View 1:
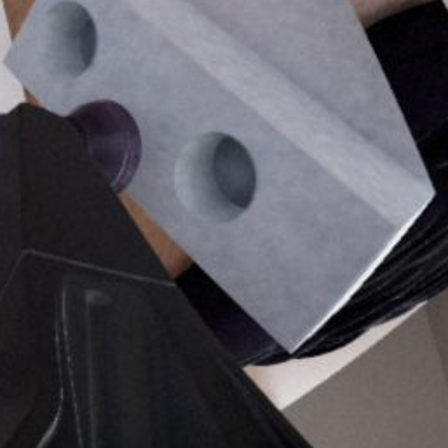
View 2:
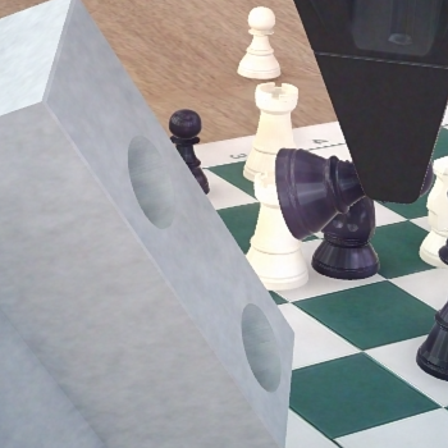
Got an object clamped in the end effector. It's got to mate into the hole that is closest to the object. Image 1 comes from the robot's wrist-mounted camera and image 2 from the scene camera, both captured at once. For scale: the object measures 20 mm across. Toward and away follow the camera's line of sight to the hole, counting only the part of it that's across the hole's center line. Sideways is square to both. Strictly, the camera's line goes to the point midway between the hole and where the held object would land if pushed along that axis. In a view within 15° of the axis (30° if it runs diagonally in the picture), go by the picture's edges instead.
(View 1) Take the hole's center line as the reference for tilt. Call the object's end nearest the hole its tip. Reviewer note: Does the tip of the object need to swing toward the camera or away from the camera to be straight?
The tip needs to swing 2.3° away from the camera.

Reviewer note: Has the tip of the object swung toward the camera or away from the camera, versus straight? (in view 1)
The tip has swung 2.3° toward the camera.

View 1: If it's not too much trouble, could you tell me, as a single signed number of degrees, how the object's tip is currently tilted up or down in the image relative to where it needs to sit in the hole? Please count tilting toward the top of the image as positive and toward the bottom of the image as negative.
-5.3°

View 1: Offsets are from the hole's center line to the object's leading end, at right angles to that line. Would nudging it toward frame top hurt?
Yes

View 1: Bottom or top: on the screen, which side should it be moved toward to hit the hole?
bottom

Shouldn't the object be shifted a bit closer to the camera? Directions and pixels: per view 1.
Yes

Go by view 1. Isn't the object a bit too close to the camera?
No

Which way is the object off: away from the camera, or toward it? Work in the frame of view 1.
away
